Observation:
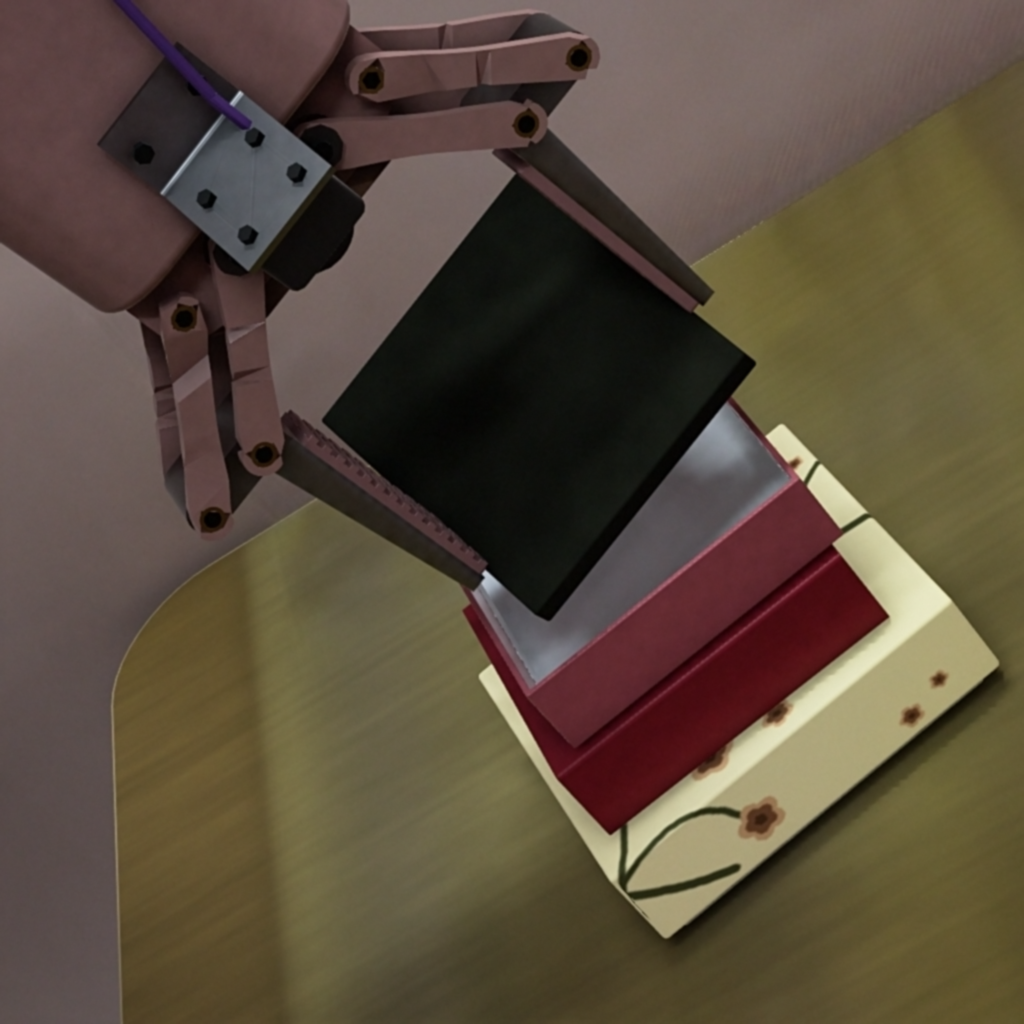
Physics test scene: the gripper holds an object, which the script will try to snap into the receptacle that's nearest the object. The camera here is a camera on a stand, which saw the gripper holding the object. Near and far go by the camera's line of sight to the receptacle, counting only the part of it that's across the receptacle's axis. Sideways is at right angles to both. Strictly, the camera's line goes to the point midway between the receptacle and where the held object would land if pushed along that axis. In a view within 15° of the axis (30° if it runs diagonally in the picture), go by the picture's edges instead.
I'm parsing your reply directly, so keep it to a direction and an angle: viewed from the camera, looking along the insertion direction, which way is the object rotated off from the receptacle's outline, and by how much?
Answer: counterclockwise 8.5°

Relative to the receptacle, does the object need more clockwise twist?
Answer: Yes.

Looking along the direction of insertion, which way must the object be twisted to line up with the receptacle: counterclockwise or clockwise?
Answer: clockwise

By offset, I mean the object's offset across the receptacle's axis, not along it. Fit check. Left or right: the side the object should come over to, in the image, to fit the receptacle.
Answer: Left

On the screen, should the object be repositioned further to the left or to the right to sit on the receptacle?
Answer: It should be repositioned further to the left.

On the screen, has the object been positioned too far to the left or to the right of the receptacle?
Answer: It has been positioned too far to the right.

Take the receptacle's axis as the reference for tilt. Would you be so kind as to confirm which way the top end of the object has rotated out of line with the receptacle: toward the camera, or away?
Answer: Toward

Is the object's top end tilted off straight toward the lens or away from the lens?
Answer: Toward the lens, 28.1 degrees.

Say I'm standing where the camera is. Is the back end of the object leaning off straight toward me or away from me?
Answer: Toward
